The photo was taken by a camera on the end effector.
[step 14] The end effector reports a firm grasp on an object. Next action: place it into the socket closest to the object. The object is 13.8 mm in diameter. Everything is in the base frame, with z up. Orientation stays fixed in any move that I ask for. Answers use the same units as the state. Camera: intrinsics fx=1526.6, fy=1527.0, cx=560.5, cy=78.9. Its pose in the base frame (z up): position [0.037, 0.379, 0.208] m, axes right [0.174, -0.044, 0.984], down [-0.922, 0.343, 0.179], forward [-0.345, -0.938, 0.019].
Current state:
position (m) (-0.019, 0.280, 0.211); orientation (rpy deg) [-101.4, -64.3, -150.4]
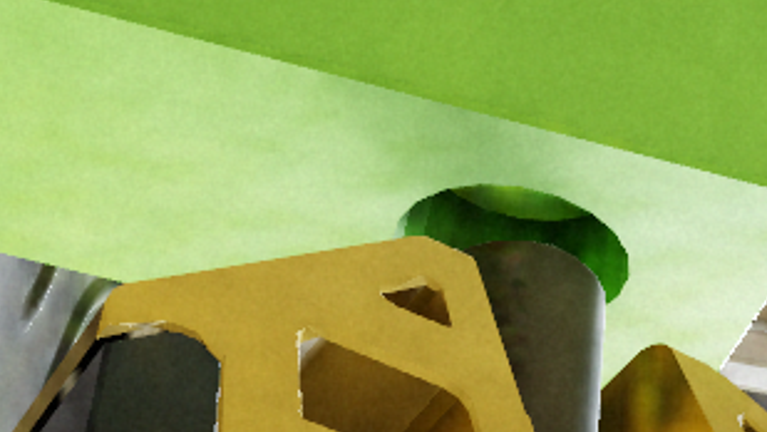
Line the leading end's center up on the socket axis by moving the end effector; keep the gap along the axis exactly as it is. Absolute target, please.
(-0.020, 0.280, 0.210)
